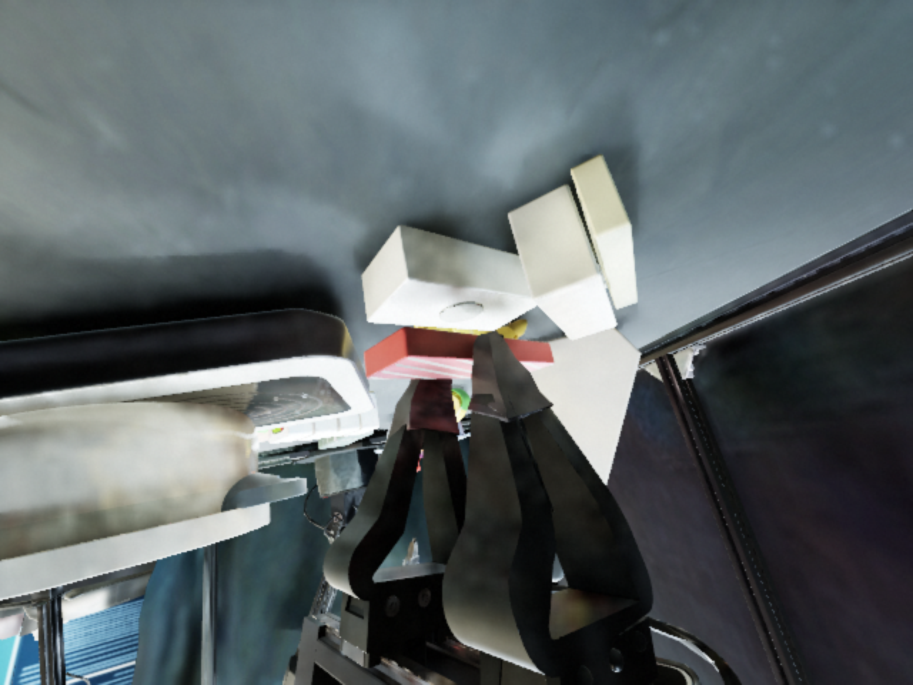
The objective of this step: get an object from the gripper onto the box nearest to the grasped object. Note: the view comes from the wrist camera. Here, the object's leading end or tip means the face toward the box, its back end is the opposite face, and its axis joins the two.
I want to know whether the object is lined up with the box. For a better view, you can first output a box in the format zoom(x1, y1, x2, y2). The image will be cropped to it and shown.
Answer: zoom(320, 160, 650, 490)
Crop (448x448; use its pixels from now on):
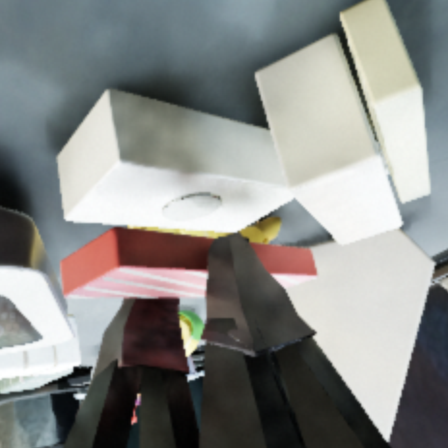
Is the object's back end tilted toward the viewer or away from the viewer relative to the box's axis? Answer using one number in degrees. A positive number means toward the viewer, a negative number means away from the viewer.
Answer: -1.4
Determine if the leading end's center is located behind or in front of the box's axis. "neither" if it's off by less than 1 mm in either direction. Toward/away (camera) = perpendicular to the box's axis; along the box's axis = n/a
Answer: In front
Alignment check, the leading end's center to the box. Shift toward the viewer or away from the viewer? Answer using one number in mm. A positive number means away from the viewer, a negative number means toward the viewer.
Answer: 9.8
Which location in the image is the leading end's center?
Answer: (201, 254)
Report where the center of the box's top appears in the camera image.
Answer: (192, 209)
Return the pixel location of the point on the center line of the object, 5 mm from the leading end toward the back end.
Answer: (205, 271)
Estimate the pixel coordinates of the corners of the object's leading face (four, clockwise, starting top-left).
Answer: (57, 261), (114, 224), (313, 248), (253, 271)
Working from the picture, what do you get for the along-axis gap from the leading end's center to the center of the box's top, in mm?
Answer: 17.7
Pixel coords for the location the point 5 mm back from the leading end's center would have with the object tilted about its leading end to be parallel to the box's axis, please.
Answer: (205, 271)
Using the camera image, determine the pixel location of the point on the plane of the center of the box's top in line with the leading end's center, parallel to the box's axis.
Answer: (189, 196)
